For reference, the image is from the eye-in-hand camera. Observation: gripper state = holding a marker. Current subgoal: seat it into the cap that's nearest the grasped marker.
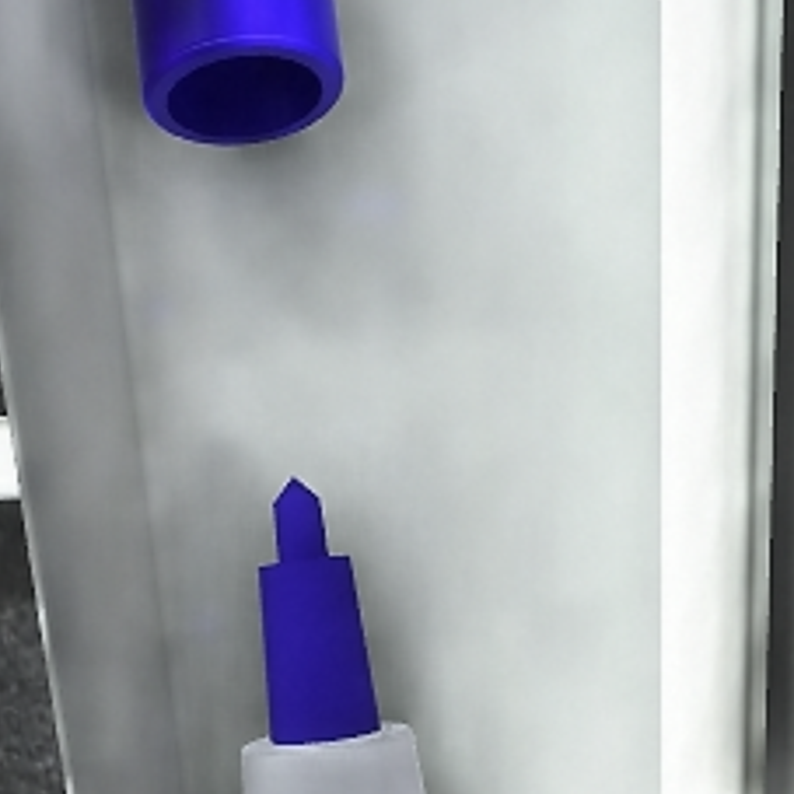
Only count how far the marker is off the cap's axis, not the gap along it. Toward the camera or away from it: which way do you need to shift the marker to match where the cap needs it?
Toward
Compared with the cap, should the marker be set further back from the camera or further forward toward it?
Further forward
